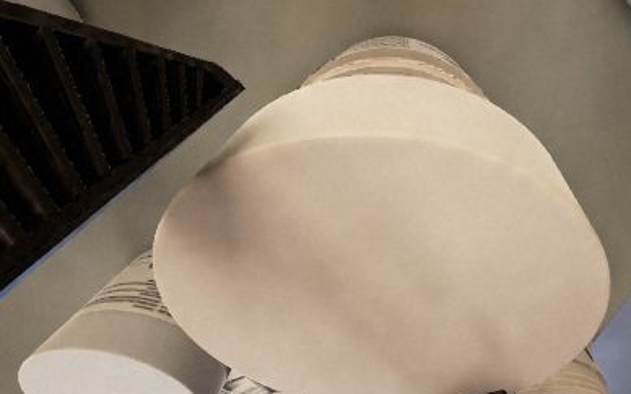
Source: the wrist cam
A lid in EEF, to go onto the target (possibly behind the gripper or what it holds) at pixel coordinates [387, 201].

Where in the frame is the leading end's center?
(388, 250)
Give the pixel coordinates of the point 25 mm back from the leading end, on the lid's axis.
(381, 325)
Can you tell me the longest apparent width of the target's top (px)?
254 px
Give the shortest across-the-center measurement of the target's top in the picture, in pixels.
224 px
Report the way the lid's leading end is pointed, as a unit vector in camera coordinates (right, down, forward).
[0.04, -0.64, 0.77]
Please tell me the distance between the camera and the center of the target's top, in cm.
12.8 cm
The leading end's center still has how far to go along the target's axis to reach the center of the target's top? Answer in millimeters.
32 mm
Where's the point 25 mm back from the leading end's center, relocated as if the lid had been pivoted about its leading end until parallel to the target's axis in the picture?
(383, 315)
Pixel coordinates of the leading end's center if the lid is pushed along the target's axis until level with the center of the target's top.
(392, 198)
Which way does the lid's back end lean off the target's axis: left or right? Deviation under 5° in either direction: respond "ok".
ok
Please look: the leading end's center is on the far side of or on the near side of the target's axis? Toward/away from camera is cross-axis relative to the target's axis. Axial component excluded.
near side
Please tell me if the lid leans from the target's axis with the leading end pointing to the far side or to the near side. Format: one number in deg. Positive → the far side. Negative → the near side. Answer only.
-8
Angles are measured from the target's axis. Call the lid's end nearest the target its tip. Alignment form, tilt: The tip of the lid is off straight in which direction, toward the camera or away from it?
The tip is off straight by 8° toward the camera.
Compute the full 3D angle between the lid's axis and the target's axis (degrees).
8°
